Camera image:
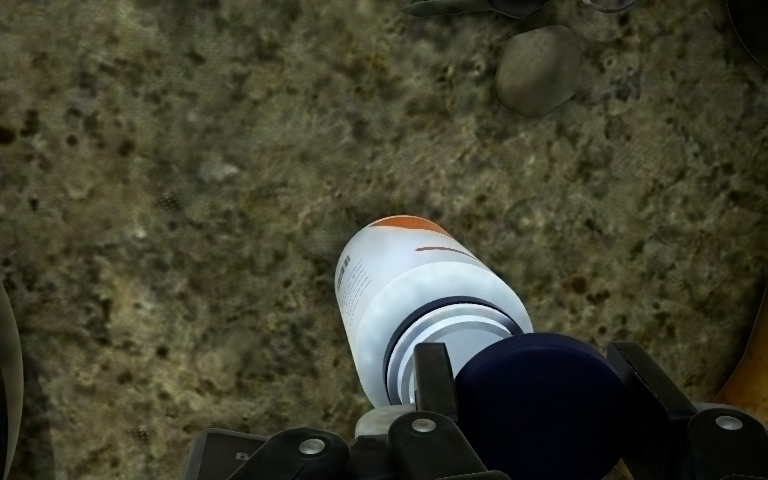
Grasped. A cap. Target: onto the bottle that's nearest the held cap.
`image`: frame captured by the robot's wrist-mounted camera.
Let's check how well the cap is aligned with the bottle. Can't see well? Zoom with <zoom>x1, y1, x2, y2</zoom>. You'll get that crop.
<zoom>250, 100, 630, 480</zoom>
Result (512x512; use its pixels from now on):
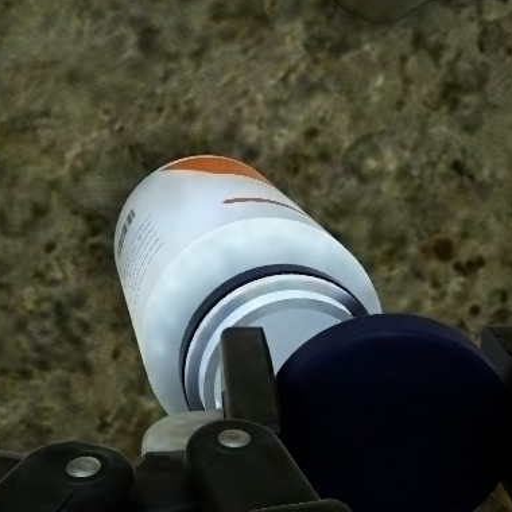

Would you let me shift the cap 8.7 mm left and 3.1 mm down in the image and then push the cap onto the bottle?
No. Swing the cap's rear end 8 deg right and 8 deg up in the image, pivoting on its leading end. Then make that move, and guide it straight on.

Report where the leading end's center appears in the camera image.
(382, 420)

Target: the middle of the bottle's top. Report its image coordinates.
(293, 384)

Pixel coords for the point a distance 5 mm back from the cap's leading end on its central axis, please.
(388, 438)

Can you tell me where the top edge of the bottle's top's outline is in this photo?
(295, 297)

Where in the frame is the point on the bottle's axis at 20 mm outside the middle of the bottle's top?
(324, 434)

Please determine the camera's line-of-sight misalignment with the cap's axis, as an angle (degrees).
35 deg

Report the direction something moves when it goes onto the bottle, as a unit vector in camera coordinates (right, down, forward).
[-0.14, -0.21, 0.97]

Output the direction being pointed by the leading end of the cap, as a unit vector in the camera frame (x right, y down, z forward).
[0.00, -0.34, 0.94]

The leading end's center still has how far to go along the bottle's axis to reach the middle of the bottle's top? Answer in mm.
22.7 mm

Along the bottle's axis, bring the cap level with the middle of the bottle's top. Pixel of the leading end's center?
(339, 366)
